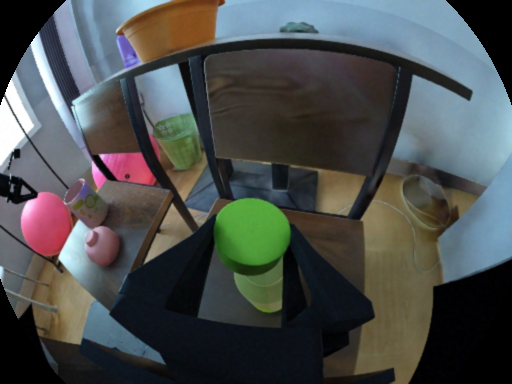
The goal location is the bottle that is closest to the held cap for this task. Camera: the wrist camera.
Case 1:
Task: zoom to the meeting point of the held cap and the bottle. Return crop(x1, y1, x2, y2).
crop(200, 170, 330, 300)
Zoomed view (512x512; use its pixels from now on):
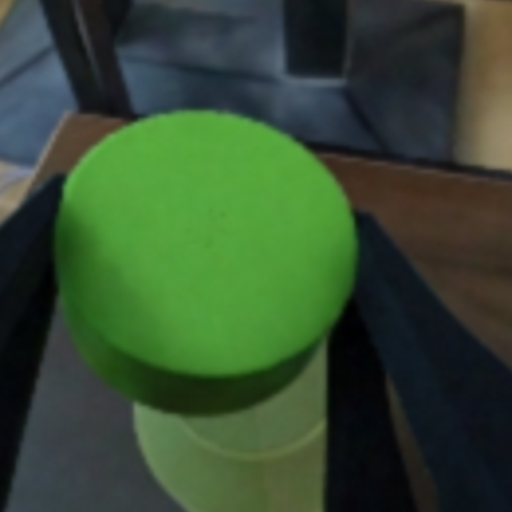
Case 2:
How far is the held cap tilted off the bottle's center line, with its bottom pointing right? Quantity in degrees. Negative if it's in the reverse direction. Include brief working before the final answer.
Bottom at [196, 289]
20 mm back along its center line: [207, 234]
If it were straight, that would be at [180, 237]
The difference has a component of 27.0 px right
At about 6.43 px/mm, that's 27.0 / 6.43 = 4.2 mm
Its rear end leans asin(4.2 / 20) = 12° that way, so its bottom points left
Answer: -12
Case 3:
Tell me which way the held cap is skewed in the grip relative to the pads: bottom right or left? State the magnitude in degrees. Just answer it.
right, 2°
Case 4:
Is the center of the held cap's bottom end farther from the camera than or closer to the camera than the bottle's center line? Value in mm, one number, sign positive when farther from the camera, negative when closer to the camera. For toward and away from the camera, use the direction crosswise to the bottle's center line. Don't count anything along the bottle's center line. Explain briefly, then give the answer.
Bottom at [196, 289], bottle at [252, 363]
Gap along the axis ≈ 40.2 mm
Pushed straight on, it lands at [218, 359]
Its miss has a component of 11.9 px farther from the camera
Scale that way ≈ 4.11 px/mm
Offset = 11.9 / 4.11 = 2.9 mm
Answer: 2.9
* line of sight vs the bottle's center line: 18°
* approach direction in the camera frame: [0.10, 0.64, 0.77]
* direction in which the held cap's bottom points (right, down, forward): [-0.11, 0.66, 0.75]
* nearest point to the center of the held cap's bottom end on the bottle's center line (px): [239, 293]
